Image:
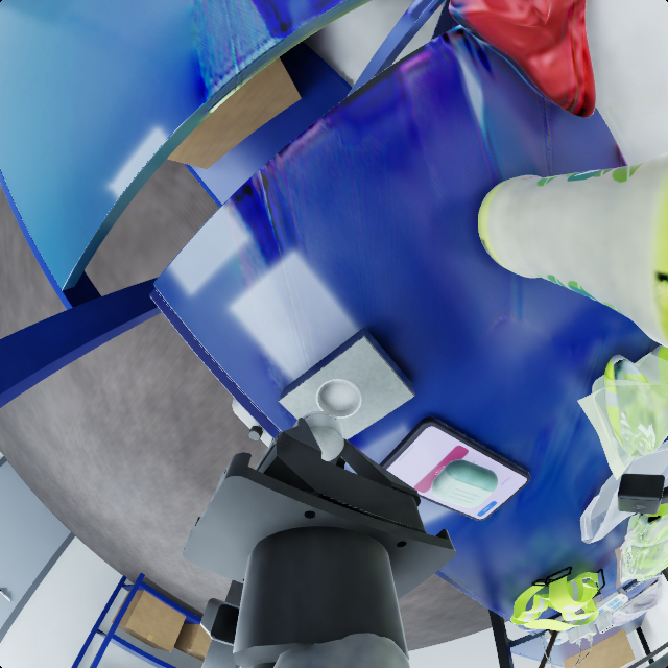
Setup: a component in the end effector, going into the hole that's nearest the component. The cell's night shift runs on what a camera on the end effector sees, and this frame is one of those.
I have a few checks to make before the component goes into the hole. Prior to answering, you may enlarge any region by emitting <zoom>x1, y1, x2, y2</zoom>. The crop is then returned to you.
<zoom>260, 340, 390, 470</zoom>
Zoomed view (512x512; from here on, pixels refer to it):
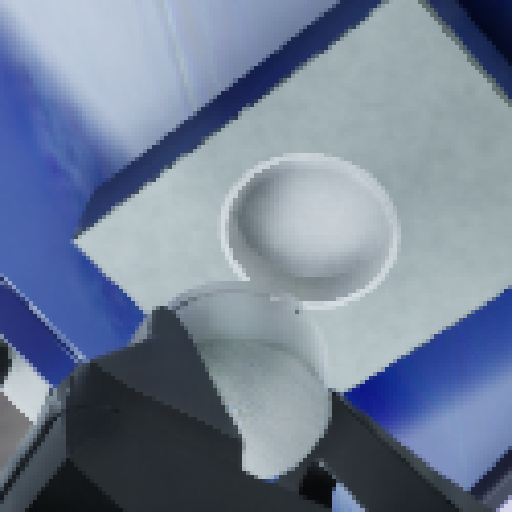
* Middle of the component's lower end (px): (235, 357)
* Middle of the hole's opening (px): (309, 233)
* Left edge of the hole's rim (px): (227, 218)
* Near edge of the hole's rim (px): (323, 160)
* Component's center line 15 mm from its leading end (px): (234, 411)
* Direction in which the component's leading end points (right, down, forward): [-0.03, -0.32, 0.95]
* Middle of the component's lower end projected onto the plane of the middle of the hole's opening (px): (257, 253)
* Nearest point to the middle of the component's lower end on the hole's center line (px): (293, 336)
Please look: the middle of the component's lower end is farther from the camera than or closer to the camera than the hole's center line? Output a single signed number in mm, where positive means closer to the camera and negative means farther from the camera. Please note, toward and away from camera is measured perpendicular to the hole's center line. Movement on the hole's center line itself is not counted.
-6.4
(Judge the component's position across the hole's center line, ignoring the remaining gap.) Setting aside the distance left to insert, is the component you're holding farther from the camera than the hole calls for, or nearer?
Farther
